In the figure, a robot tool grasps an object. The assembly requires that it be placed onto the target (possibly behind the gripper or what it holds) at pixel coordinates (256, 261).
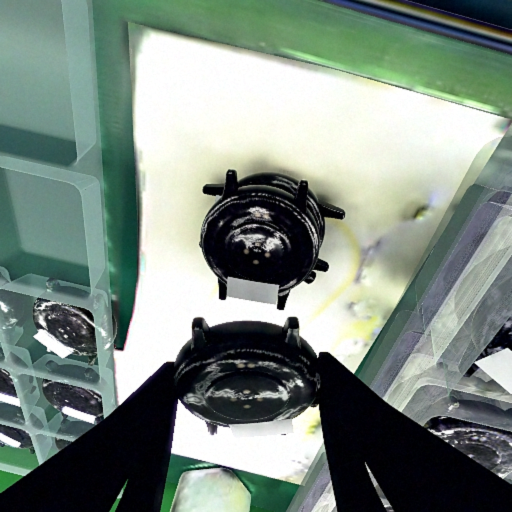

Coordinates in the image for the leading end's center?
(247, 364)

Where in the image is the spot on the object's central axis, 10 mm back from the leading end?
(247, 393)

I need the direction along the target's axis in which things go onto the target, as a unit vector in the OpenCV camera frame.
[0.13, -0.51, 0.85]

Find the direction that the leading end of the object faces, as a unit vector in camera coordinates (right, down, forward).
[-0.01, -0.59, 0.81]

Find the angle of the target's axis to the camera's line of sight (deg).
33 degrees

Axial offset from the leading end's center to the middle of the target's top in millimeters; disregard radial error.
31 mm

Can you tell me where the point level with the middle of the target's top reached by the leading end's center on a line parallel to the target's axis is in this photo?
(259, 303)

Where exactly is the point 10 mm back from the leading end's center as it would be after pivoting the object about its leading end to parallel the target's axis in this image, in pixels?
(242, 391)

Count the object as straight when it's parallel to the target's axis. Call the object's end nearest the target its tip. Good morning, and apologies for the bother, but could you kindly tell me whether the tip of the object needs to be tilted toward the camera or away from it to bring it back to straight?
Away

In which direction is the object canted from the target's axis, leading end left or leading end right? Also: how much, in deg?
left, 9 degrees

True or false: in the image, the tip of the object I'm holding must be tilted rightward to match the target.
True

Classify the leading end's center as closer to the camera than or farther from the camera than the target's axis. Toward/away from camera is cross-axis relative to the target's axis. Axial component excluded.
farther

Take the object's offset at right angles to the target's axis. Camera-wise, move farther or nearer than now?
Nearer
